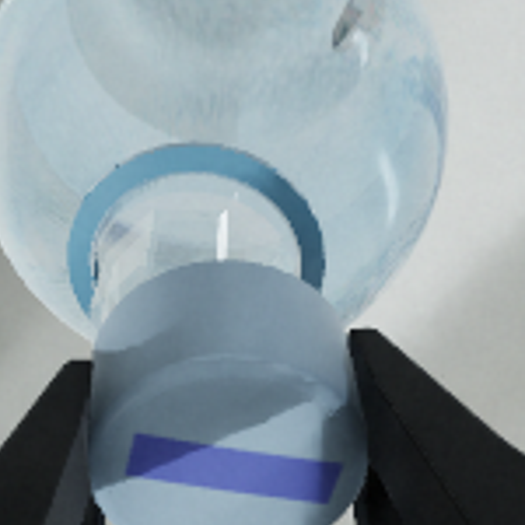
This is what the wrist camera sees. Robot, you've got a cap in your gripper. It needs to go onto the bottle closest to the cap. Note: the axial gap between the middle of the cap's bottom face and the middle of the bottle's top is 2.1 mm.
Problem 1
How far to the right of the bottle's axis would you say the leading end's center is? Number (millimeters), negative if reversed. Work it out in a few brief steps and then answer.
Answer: Leading end at (221, 370), bottle at (186, 346)
Gap along the axis ≈ 2.1 mm
Pushed straight on, it lands at (222, 360)
Its miss has a component of 37.0 px right
Scale that way ≈ 9.01 px/mm
Offset = 37.0 / 9.01 = 4.1 mm
Answer: 4.1

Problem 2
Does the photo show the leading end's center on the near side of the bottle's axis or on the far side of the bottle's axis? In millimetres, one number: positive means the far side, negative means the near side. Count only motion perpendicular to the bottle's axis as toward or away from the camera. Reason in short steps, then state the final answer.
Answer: Leading end at (221, 370), bottle at (186, 346)
Gap along the axis ≈ 2.1 mm
Pushed straight on, it lands at (222, 360)
Its miss has a component of 11.4 px to the far side
Scale that way ≈ 7.41 px/mm
Offset = 11.4 / 7.41 = 1.5 mm
Answer: 1.5

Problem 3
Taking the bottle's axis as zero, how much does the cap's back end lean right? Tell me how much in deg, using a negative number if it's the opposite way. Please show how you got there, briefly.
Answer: Leading end at (221, 370)
10 mm back along its center line: (225, 427)
If it were straight, that would be at (218, 424)
The difference has a component of 7.6 px right
At about 9.86 px/mm, that's 7.6 / 9.86 = 0.8 mm
Its back end leans asin(0.8 / 10) = 5° that way, so its leading end points left
Answer: 5

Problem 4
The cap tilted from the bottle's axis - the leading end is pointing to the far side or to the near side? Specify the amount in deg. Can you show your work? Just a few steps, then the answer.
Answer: If it were straight, the cap would be seen about 34° from end-on
It's seen about 36° from end-on
Its back end leans 36 - 34 = 2° to the far side, so its leading end points to the near side
Answer: near side, 2°
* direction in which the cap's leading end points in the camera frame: [-0.01, -0.30, 0.95]
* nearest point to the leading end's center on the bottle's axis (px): (185, 356)
